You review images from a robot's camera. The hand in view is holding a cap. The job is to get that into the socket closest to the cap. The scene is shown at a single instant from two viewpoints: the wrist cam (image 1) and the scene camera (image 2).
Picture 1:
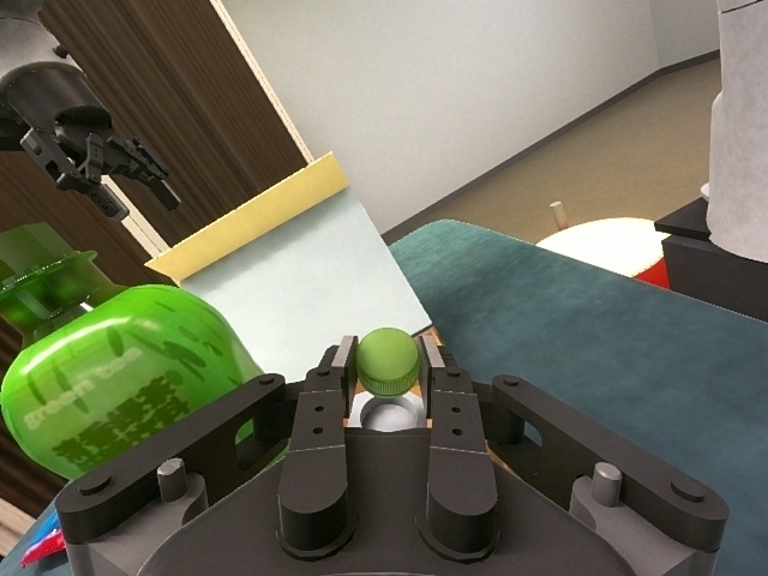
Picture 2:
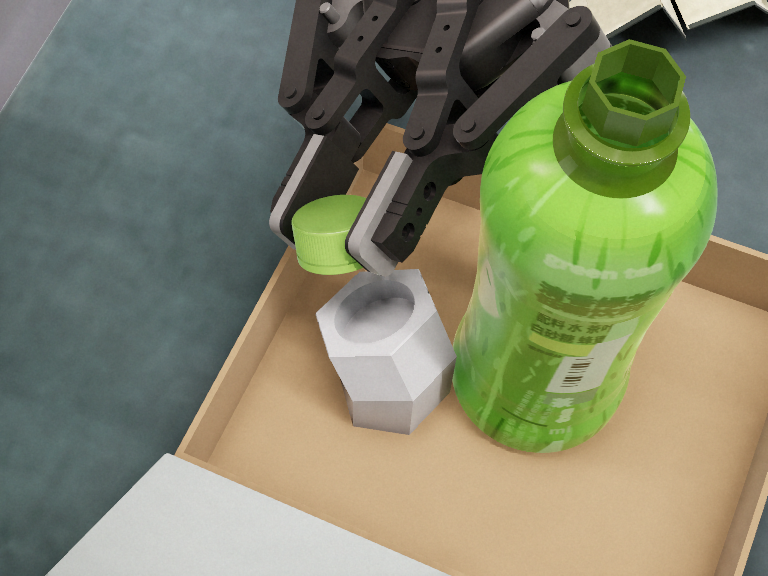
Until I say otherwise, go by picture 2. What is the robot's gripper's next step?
Tilt the cap's rear end 14 degrees to the left and 10 degrees nearer to the camera, pivoting on its leading end. Shift the cap 1.7 mm to the right and 1.0 mm further from the camera. Then guide it straight in.
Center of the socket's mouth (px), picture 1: (388, 415)
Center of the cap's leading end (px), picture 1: (388, 369)
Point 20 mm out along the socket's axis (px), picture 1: (388, 389)
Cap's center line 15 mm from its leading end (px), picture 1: (387, 353)
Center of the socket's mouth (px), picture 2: (374, 311)
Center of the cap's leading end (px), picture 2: (340, 253)
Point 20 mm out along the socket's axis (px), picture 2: (355, 273)
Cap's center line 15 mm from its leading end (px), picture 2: (334, 214)
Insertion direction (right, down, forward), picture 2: [0.32, 0.68, 0.66]
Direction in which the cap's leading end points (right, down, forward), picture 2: [0.14, 0.86, 0.49]
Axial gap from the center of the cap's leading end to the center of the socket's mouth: 32.0 mm
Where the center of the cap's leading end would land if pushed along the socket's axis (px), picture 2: (370, 314)
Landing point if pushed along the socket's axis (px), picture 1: (388, 412)
